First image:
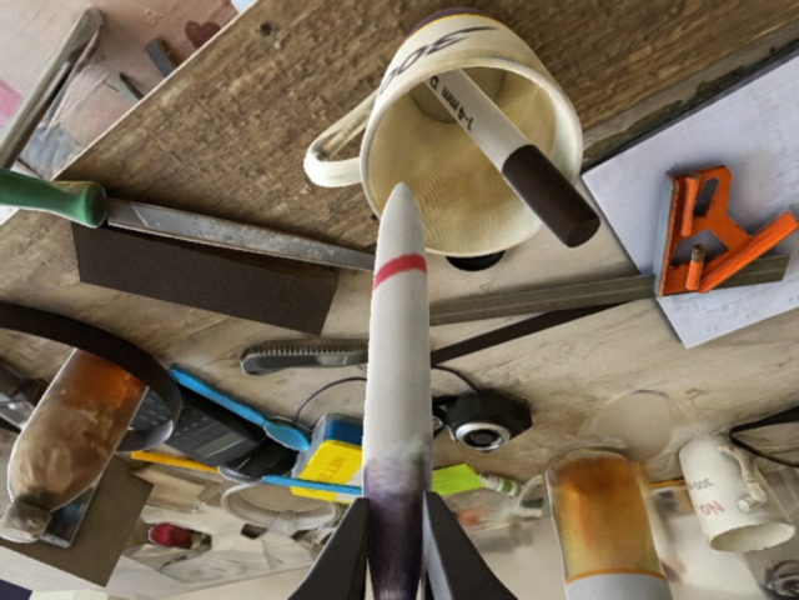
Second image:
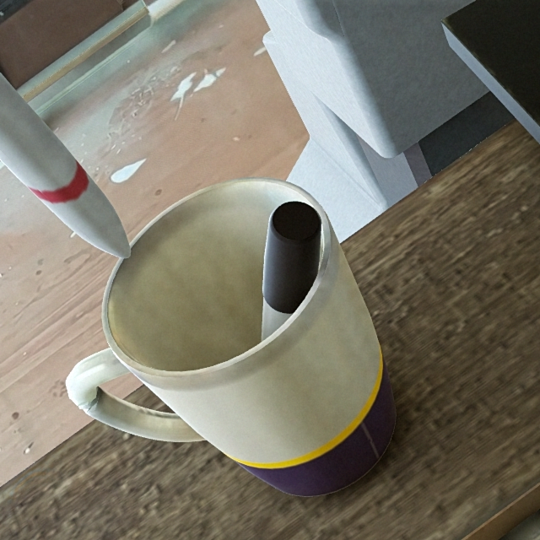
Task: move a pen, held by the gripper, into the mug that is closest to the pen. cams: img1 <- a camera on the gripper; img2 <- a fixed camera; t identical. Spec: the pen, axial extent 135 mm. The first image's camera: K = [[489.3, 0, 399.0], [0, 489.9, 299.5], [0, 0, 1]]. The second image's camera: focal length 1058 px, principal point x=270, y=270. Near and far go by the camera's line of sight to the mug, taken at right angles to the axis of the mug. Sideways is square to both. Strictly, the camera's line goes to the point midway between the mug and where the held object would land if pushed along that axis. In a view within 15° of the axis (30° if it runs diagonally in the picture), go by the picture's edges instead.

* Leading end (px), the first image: x=402, y=183
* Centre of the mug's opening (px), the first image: x=468, y=171
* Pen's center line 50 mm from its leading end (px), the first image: x=400, y=288
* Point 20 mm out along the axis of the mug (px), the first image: x=473, y=201
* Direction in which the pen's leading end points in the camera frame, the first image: [0.01, -0.78, 0.62]
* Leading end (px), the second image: x=128, y=256
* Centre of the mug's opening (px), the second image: x=212, y=272
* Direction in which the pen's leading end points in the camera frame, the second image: [0.39, 0.52, 0.76]
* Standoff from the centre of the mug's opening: 12.9 mm
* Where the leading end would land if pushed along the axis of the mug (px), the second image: x=146, y=279
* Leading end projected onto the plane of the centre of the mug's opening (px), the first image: x=402, y=165

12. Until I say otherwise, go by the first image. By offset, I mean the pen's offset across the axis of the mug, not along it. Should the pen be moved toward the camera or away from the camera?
away from the camera

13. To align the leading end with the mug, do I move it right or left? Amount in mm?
Right, 25.2 mm

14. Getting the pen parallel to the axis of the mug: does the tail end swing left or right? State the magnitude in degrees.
Right, 1 deg

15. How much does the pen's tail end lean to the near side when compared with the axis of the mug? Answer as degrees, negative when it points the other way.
-6

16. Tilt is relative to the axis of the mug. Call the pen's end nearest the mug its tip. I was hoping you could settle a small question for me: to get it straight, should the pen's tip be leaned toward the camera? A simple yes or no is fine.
No

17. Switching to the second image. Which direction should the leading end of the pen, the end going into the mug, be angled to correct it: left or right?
left
